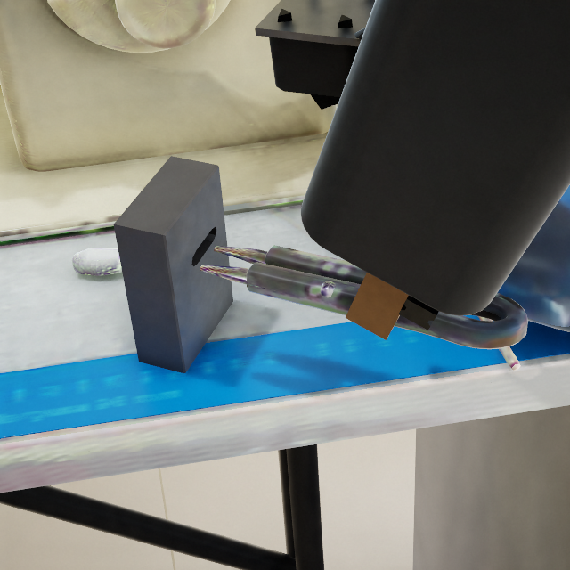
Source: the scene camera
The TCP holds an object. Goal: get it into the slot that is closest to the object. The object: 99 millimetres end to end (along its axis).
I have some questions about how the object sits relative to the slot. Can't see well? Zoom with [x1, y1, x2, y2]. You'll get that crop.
[90, 70, 380, 360]
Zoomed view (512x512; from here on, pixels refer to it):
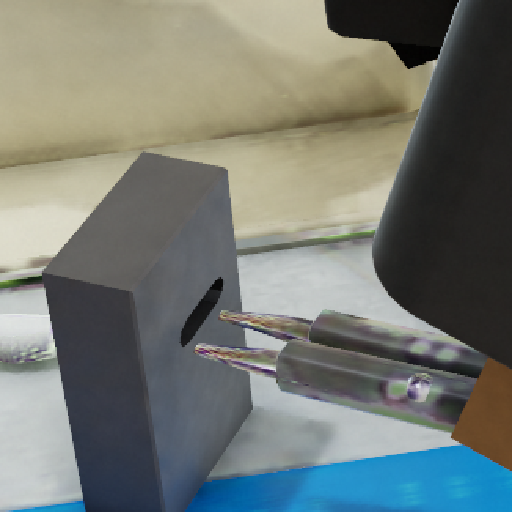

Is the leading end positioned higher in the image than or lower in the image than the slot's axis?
Lower

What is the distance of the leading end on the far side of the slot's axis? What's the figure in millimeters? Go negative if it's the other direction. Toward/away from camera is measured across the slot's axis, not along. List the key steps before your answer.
Leading end at x=208, y=331, slot at x=202, y=311
Gap along the axis ≈ 6.8 mm
Pushed straight in, it lands at x=172, y=323
Its miss has a component of 26.0 px closer to the camera
Scale that way ≈ 2.24 px/mm
Offset = 26.0 / 2.24 = 11.6 mm
=> -11.6

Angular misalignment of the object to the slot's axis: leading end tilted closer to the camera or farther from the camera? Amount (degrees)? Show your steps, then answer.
Leading end at x=208, y=331
30 mm back along its center line: x=366, y=367
If it were straight, that would be at x=367, y=366
The difference has a component of 0.1 px closer to the camera
At about 1.85 px/mm, that's 0.1 / 1.85 = 0.1 mm
Its rear end leans asin(0.1 / 30) = 0° that way
=> 0°

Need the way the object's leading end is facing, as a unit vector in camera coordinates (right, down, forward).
[-0.92, -0.22, 0.32]

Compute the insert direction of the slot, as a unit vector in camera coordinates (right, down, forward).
[-0.92, -0.21, 0.32]
